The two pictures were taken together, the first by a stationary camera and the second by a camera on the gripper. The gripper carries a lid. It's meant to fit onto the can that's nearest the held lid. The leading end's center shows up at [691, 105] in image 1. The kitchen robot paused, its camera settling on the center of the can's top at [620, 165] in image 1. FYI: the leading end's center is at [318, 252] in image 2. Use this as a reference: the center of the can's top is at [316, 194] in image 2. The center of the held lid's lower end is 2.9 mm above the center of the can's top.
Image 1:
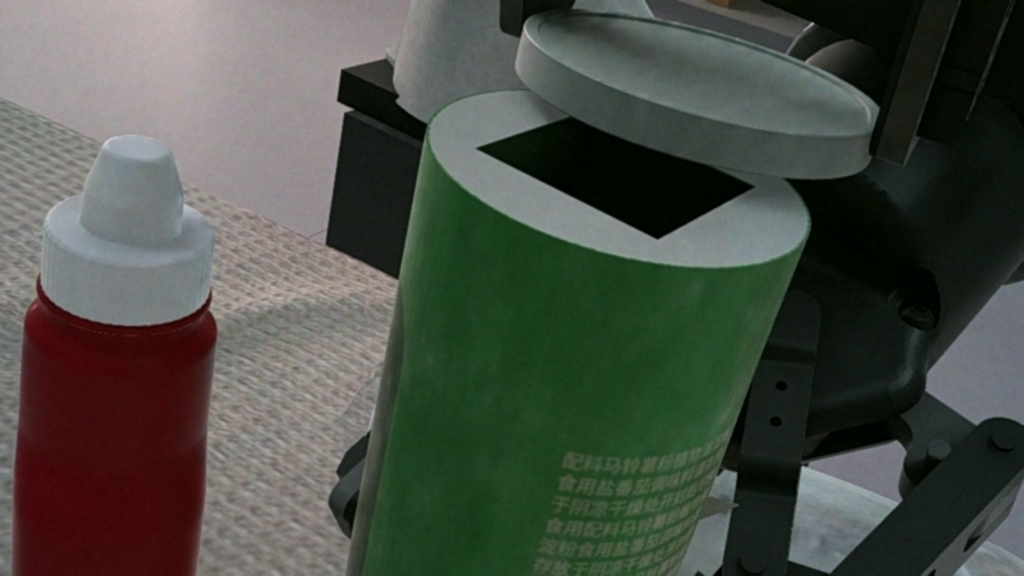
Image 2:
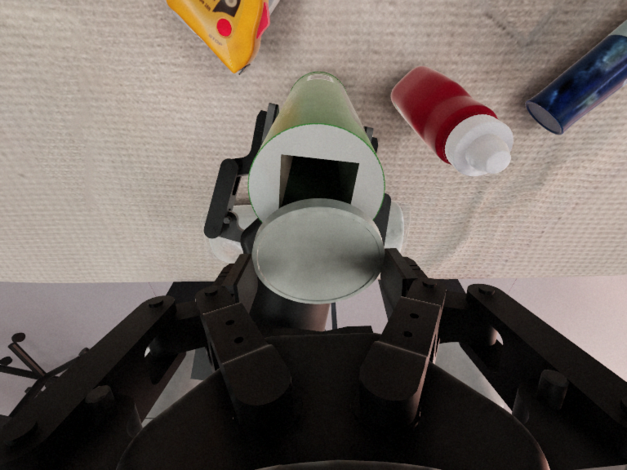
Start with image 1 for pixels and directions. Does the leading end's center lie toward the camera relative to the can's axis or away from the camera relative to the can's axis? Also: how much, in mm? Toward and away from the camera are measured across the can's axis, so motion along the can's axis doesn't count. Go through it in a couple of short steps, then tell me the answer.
Image 1: leading end at [691, 105], can at [620, 165]
Image 2: leading end at [318, 252], can at [316, 194]
Let g be the gap along the axis, d the offset away from image 1's camera, and s the offset to the right in image 1
s ≈ 9.2 mm
In image 1 it looks 14.5 mm out along the axis: 0.93 g + 0.36 d - 0.01 s = 14.5
In image 2 it looks 31.3 mm out along the axis: 0.46 g + 0.84 d + 0.27 s = 31.3
Solving: g = 3.1 mm, d = 32.6 mm
So: away, 32.6 mm
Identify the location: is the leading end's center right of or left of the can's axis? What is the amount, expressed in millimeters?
right, 9.2 mm
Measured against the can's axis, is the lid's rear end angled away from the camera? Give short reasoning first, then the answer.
Leading end at [691, 105]
10 mm back along its center line: [706, 55]
If it were straight, that would be at [706, 55]
The difference has a component of 0.8 px away from the camera
At about 1.44 px/mm, that's 0.8 / 1.44 = 0.6 mm
Its rear end leans asin(0.6 / 10) = 3° that way, so its leading end points toward the camera
So: yes
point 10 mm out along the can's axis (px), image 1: [635, 110]
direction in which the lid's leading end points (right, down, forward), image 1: [-0.22, 0.88, 0.43]
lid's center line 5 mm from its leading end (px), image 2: [318, 258]
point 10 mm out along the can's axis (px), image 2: [315, 204]
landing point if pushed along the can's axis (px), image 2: [318, 249]
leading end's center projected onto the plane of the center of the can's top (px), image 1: [687, 119]
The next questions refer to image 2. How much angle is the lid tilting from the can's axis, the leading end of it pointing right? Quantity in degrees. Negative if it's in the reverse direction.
-1
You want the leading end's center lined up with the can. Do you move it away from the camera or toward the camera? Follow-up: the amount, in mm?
toward, 33.9 mm
